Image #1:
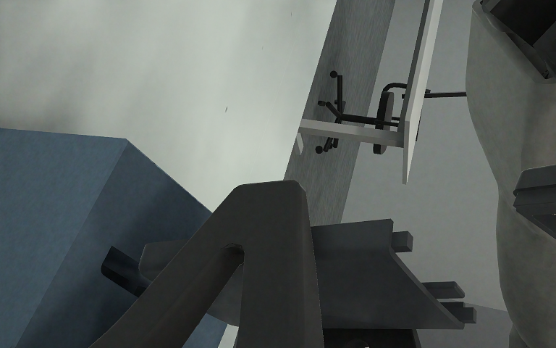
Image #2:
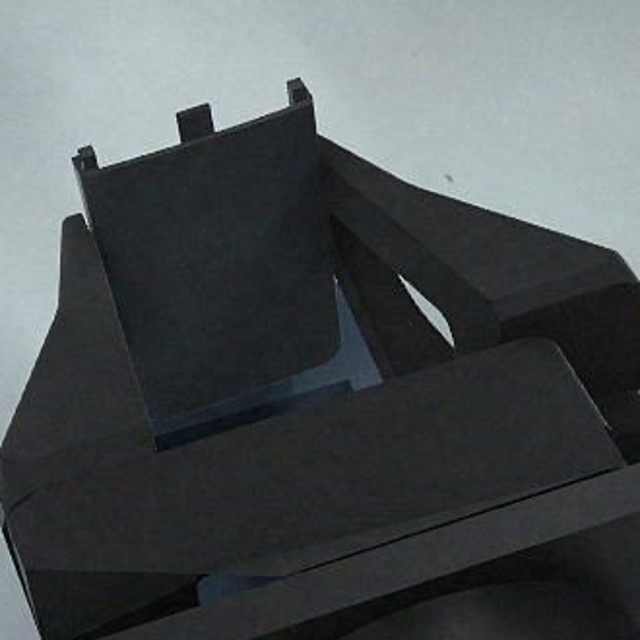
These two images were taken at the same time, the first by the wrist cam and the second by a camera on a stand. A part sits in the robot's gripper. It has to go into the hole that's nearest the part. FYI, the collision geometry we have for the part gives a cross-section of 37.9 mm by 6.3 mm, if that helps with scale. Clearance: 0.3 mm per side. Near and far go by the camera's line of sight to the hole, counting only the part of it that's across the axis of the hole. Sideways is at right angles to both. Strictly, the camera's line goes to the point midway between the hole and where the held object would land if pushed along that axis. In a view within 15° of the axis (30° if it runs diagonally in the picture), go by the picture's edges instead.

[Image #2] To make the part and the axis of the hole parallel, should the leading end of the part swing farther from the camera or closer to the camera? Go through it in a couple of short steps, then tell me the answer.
If it were straight, the part would be seen about 33° from end-on
It's seen about 43° from end-on
Its back end leans 43 - 33 = 10° farther from the camera, so its leading end points closer to the camera
=> Farther
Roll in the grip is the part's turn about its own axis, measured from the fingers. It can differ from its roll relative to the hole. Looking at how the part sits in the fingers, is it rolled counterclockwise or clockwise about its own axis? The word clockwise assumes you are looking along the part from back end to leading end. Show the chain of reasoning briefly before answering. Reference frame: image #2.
Across its leading end, its midline runs from (147, 419) to (335, 352)
Square in the fingers, that would run from (146, 416) to (337, 355)
So it's rolled about 2° counterclockwise
=> Counterclockwise
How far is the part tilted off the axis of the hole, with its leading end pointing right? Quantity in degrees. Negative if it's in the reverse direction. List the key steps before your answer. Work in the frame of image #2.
Leading end at (242, 385)
50 mm back along its center line: (201, 168)
If it were straight, that would be at (249, 207)
The difference has a component of 50.8 px left
At about 6.53 px/mm, that's 50.8 / 6.53 = 7.8 mm
Its back end leans asin(7.8 / 50) = 9° that way, so its leading end points right
=> 9
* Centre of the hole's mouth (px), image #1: (157, 291)
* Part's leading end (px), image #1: (188, 291)
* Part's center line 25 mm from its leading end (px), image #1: (279, 288)
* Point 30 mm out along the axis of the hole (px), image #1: (254, 321)
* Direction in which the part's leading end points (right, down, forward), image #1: [-0.83, 0.14, 0.54]
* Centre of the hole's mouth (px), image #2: (257, 423)
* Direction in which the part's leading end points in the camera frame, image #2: [0.14, 0.73, 0.67]
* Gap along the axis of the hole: 11.5 mm
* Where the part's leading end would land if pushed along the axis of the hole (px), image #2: (241, 419)
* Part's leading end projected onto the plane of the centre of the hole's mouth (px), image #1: (154, 281)
